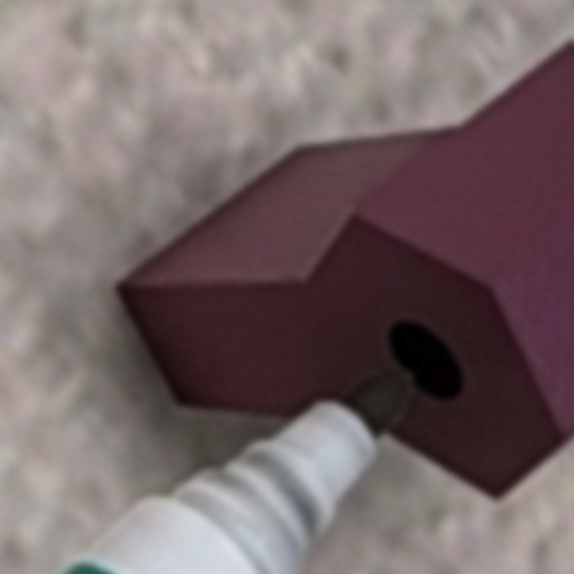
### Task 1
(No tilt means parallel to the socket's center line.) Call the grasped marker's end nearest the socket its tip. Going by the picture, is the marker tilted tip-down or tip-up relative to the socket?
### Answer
tip-up
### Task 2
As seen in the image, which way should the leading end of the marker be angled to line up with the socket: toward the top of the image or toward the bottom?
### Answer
bottom
